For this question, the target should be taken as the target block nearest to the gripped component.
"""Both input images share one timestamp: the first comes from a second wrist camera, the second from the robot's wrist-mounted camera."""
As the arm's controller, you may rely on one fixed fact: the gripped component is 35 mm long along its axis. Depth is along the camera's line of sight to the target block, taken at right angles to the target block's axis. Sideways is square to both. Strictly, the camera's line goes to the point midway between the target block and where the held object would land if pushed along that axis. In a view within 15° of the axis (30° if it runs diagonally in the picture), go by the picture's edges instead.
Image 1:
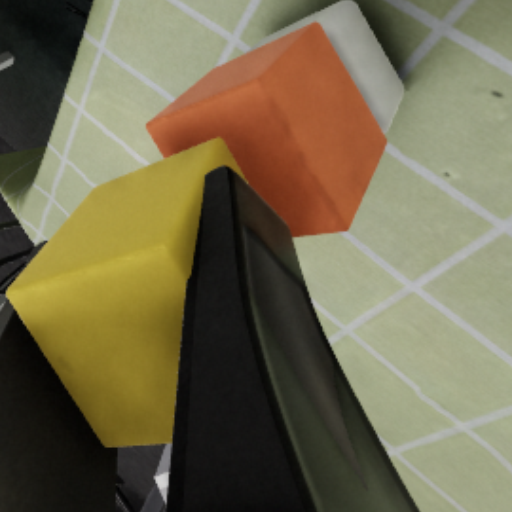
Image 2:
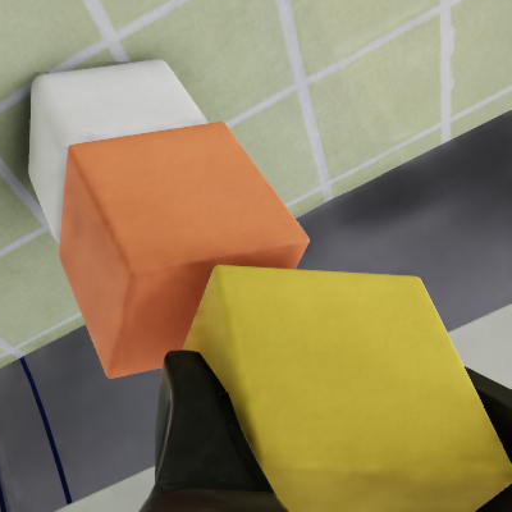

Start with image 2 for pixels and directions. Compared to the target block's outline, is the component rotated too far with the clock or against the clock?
with
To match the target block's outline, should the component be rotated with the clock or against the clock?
against
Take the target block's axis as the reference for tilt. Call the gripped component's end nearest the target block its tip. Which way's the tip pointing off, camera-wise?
Away from the camera.
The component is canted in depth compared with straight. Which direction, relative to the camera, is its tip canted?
Away from the camera
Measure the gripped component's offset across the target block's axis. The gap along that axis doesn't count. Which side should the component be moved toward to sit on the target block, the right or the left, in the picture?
left
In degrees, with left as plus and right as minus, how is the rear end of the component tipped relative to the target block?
+13°
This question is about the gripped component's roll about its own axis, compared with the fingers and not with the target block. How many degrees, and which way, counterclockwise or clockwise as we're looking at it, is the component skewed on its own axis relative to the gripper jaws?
3 degrees clockwise
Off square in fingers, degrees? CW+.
+3°
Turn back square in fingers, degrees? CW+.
-3°
